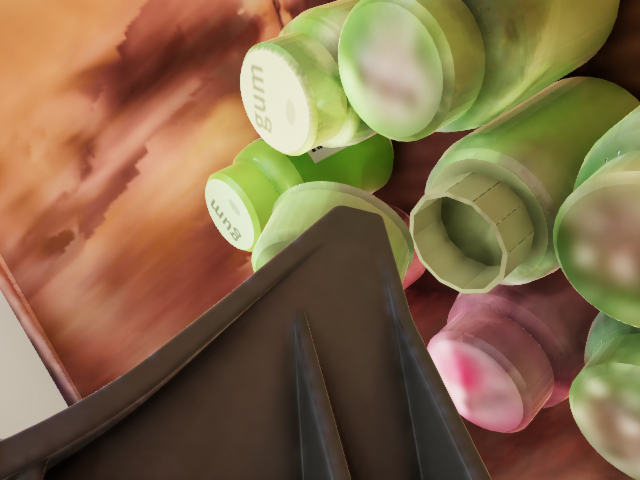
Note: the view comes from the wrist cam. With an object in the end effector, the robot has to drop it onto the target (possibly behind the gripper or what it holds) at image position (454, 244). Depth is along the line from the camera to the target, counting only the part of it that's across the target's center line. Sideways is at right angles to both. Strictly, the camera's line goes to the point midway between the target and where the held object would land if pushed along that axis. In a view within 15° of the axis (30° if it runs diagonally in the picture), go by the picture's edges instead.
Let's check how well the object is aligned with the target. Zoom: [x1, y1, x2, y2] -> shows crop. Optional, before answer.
[250, 10, 600, 360]
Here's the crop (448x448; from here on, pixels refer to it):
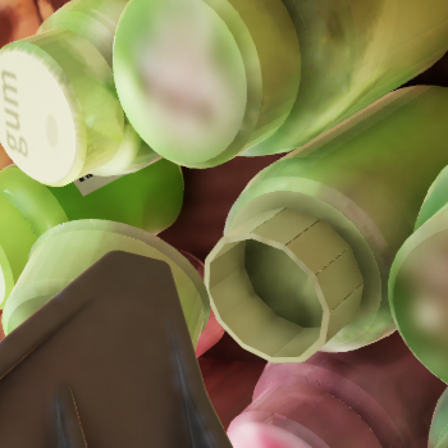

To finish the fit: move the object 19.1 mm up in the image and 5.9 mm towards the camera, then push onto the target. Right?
Not yet. That move goes the wrong way. Swing the object's back end 26° up in the image and 8° away from the camera, pivoting on its leading end. Move the object 19.1 mm down in the image and 5.9 mm towards the camera. Then slide it straight on.

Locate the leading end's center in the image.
(115, 292)

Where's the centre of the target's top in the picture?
(261, 300)

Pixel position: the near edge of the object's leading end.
(166, 242)

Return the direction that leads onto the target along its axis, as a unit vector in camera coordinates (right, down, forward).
[0.71, -0.45, 0.55]

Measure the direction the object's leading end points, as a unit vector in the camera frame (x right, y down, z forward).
[0.32, -0.71, 0.63]

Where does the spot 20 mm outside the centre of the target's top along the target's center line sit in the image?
(205, 345)

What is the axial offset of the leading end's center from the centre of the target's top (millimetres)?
26.1

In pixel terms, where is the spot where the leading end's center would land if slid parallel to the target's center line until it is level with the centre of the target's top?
(195, 241)
